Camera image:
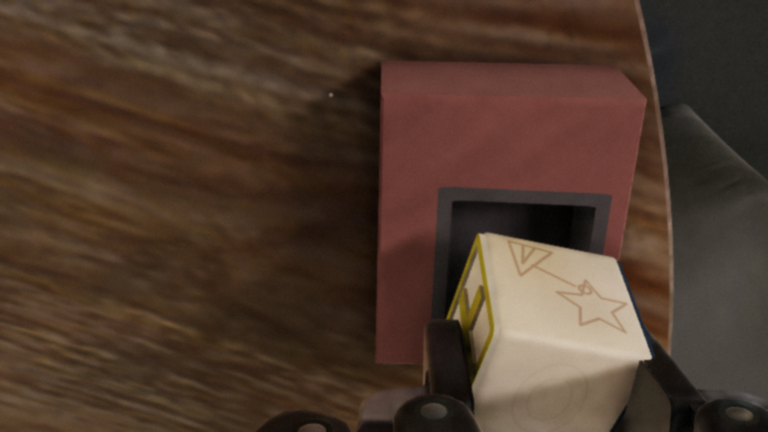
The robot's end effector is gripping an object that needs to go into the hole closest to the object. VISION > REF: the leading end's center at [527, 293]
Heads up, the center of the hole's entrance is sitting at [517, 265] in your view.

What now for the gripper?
Tilt the object's back end 4° to the right and 10° nearer to the camera, pivoting on its leading end. Twist it 11° anticlockwise, as seen from its back end. Move the object 0.17 cm nearer to the camera. Then guide it straight in.
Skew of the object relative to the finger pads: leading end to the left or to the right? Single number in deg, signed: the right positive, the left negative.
1
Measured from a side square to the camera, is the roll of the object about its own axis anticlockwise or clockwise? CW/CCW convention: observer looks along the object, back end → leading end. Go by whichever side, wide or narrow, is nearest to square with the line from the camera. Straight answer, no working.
clockwise
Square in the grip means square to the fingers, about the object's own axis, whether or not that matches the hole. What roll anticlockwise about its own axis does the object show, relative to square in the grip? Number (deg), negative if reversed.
-12
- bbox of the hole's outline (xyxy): [444, 200, 596, 324]
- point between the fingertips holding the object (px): [530, 360]
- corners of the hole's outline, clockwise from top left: [452, 200], [596, 203], [578, 324], [444, 322]
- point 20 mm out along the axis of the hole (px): [531, 313]
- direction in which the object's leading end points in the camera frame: [0.01, -0.61, 0.79]
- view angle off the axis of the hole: 31°
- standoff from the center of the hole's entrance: 0.99 cm
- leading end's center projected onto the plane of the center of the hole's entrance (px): [520, 270]
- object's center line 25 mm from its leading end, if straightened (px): [547, 363]
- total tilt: 11°
